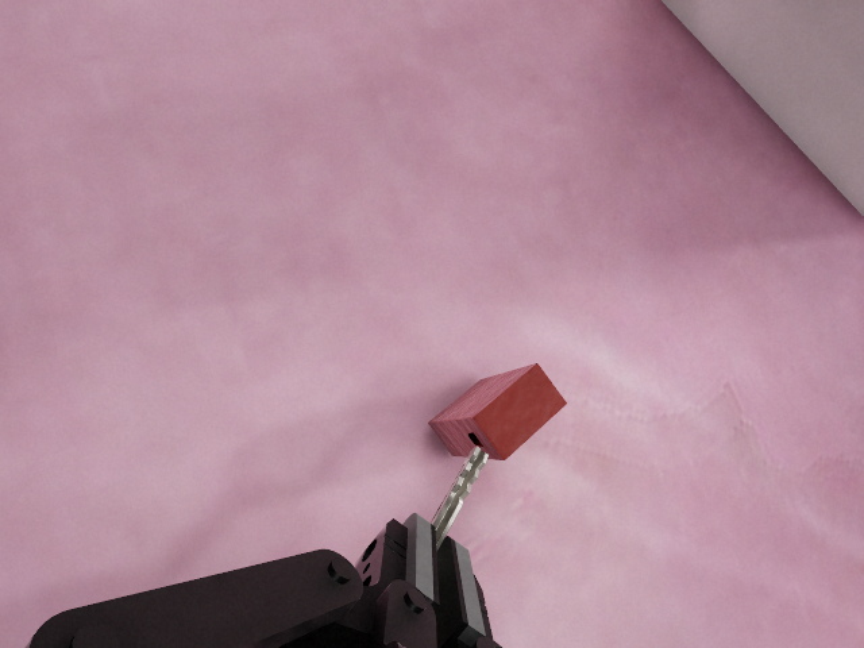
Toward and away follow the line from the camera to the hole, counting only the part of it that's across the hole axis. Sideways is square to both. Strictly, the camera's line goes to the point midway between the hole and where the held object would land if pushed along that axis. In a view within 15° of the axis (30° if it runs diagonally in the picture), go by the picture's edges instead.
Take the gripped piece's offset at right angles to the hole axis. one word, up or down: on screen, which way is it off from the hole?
down
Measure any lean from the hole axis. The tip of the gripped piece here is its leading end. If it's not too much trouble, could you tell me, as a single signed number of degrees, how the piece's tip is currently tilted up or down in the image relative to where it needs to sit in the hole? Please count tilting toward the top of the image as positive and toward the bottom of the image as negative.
+18°
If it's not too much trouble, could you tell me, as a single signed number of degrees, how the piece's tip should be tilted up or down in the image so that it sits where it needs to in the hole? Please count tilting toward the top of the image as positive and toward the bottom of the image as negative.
-18°
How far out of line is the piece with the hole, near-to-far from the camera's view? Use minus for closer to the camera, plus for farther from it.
-7 mm
